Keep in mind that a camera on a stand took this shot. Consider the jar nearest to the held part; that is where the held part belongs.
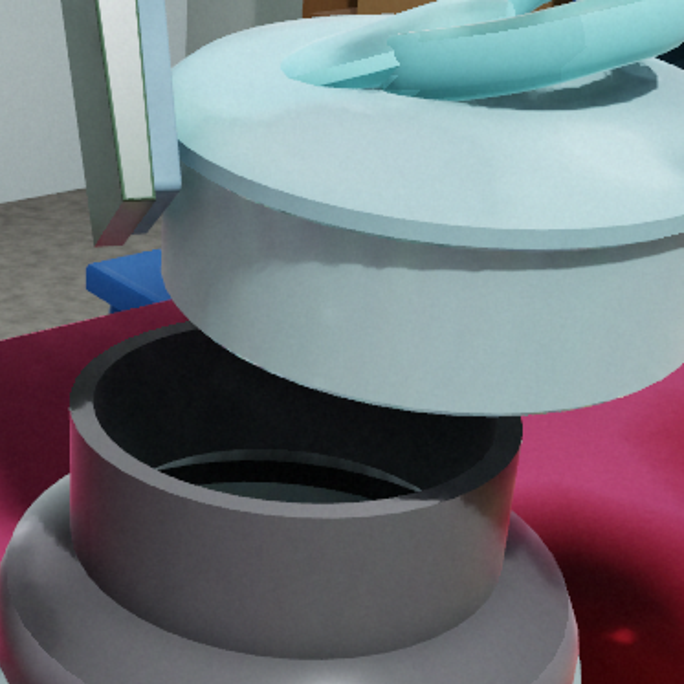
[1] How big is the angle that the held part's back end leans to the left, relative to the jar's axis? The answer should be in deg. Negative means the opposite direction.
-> -2

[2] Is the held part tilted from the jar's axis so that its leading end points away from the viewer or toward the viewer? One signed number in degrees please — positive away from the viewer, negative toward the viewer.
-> 5

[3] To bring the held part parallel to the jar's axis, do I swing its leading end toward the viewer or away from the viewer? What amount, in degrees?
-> toward, 5 deg

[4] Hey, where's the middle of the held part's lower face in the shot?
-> [420, 279]

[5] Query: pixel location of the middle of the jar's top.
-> [291, 400]

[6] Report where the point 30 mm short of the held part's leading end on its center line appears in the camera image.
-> [458, 37]

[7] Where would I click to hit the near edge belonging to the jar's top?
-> [270, 516]

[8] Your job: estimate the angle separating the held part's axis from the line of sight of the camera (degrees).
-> 64 deg

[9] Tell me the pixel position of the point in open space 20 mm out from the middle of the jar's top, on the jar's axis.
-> [301, 253]

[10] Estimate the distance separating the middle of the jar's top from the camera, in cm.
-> 16.9 cm

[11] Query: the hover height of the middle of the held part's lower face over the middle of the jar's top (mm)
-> 16.6 mm

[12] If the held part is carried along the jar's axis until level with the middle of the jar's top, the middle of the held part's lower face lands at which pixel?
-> [407, 401]

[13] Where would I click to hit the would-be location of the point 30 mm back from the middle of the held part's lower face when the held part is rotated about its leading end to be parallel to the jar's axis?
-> [448, 31]
